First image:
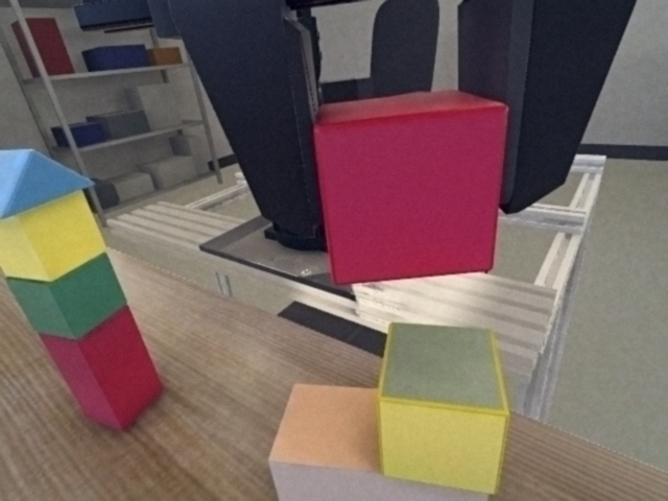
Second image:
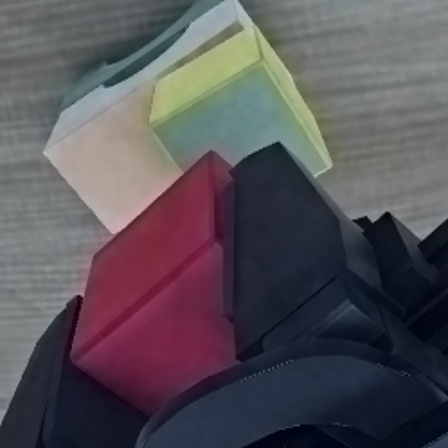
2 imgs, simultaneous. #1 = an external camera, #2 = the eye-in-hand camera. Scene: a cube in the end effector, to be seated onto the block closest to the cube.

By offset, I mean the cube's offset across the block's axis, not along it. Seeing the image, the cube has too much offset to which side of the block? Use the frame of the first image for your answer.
The left
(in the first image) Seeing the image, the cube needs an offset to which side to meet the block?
The right
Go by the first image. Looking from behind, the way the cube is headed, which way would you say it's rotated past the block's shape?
Counterclockwise.
